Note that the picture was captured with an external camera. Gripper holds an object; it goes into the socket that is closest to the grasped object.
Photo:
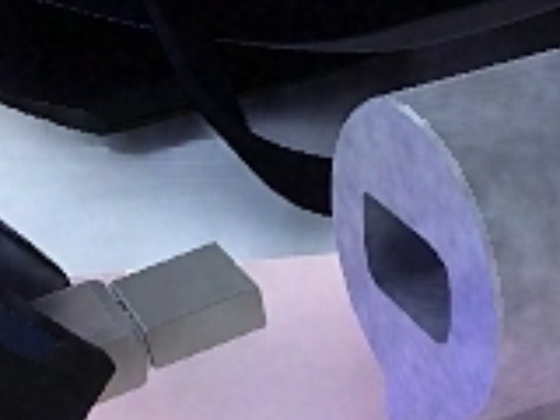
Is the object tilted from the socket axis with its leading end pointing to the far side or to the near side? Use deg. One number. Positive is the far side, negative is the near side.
-2.0

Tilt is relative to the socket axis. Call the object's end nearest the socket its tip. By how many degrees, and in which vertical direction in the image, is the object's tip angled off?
4.8° up

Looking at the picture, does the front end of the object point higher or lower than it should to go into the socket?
higher

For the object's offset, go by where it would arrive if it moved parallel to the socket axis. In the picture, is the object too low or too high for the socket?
It's too high in the picture.

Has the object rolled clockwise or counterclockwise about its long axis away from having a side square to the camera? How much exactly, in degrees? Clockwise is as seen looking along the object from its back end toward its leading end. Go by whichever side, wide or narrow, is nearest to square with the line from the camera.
30.9 degrees clockwise

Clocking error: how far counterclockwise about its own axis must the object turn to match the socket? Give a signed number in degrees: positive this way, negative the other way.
-2.3

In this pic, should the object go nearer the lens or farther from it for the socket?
Nearer

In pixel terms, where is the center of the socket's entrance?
[404, 268]

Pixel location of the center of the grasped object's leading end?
[241, 281]

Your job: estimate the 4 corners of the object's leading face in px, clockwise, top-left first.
[215, 238], [261, 286], [270, 327], [224, 277]

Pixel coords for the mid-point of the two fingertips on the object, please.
[52, 362]

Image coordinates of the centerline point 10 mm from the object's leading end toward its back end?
[149, 317]

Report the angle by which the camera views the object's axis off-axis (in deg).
75.9

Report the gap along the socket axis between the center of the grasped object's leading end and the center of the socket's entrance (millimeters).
15.6

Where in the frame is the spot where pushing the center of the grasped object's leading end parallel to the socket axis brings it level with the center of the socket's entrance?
[384, 239]

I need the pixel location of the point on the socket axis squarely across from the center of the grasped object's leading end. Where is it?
[259, 312]
